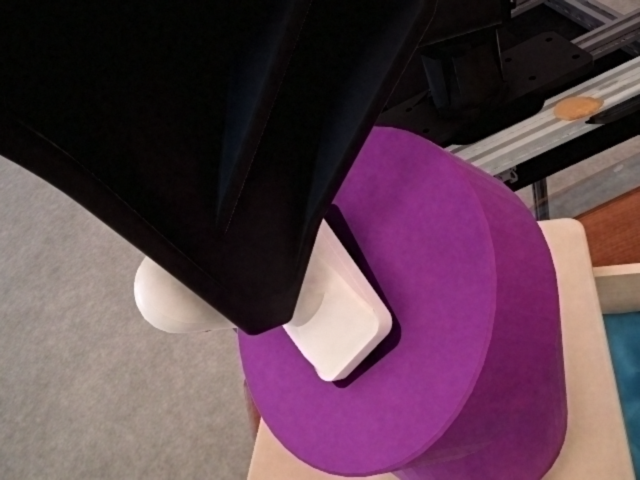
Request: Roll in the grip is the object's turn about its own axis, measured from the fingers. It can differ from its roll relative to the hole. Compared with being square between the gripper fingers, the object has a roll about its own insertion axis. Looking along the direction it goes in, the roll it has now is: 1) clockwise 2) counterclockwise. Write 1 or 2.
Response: 1

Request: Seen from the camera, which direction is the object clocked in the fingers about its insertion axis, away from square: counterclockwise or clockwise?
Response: clockwise

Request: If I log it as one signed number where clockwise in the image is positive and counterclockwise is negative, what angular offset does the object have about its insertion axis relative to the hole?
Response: -3.9°

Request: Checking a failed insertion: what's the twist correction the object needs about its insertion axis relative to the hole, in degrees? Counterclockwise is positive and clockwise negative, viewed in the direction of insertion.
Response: -3.9°

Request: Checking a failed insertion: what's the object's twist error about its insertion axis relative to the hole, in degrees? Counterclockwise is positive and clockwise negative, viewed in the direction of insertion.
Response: 3.9°

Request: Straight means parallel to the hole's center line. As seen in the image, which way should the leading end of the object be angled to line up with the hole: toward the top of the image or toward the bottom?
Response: bottom

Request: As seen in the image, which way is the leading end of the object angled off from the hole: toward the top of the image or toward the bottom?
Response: top

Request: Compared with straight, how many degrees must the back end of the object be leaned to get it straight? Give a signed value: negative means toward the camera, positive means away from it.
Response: +3.1°

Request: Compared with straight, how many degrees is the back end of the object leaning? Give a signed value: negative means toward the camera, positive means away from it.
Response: -3.1°

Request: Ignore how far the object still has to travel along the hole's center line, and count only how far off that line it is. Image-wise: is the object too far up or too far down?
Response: Too far up

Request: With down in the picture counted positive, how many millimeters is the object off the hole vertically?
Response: -1.1 mm
